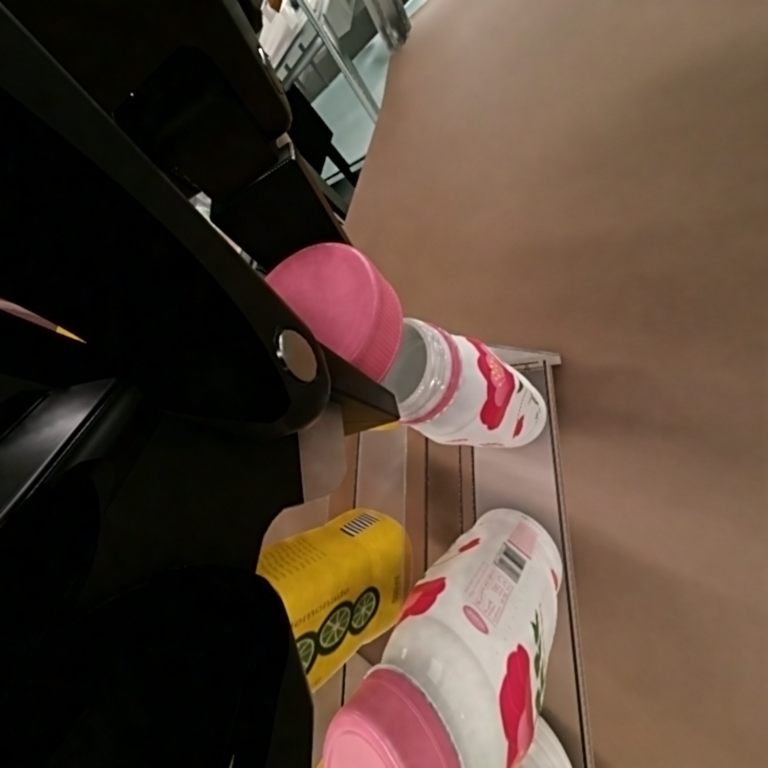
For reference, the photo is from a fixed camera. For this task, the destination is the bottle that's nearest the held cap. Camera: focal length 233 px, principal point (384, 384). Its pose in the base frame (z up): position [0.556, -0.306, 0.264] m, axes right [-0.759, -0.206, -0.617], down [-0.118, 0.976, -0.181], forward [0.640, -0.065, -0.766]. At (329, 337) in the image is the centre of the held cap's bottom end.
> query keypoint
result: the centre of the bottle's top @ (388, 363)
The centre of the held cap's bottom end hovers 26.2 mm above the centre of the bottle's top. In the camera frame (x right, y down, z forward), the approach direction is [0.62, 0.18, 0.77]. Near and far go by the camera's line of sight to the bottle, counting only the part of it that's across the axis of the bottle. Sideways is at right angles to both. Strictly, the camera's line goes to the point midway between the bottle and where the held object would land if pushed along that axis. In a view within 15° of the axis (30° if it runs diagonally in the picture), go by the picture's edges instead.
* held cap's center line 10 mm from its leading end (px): (304, 319)
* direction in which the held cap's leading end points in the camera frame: [0.38, 0.25, 0.89]
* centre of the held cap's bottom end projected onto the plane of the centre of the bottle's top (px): (388, 362)
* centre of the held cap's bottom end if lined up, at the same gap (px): (328, 339)
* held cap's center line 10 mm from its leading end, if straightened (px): (295, 323)

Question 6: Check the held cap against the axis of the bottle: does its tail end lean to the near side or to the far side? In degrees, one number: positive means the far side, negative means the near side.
-12.8

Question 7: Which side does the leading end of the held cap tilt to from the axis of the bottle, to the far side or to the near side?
far side

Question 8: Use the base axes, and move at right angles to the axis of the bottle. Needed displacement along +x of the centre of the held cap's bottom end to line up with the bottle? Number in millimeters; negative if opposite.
0.2

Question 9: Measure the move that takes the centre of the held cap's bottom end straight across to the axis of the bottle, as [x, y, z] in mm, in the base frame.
[0.2, 0.5, 0.0]

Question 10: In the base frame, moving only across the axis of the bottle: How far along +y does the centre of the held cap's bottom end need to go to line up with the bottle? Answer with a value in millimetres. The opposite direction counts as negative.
0.5

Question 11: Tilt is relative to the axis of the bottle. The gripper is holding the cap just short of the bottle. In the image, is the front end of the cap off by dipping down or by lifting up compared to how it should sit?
down

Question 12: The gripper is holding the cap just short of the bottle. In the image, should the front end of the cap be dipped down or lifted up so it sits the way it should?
up

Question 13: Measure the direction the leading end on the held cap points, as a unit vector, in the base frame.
[0.25, 0.11, -0.96]

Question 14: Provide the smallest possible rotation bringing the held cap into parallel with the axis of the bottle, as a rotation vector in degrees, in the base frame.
[-6, 15, 0]

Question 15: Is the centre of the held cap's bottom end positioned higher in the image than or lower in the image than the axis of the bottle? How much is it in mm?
higher, 0.6 mm
